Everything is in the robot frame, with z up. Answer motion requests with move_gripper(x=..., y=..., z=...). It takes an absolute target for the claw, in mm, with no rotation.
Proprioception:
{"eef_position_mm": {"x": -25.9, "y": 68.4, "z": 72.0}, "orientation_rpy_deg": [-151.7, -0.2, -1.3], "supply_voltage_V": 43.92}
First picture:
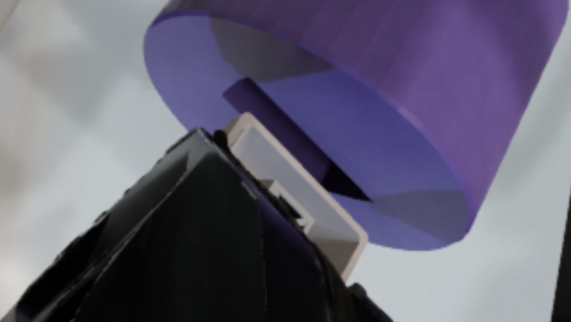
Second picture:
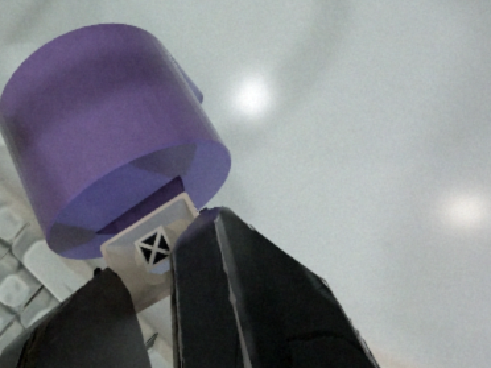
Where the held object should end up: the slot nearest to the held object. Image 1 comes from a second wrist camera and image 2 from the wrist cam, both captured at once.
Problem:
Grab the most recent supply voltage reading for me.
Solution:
43.92 V
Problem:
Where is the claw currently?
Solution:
{"x": -25.9, "y": 68.4, "z": 72.0}
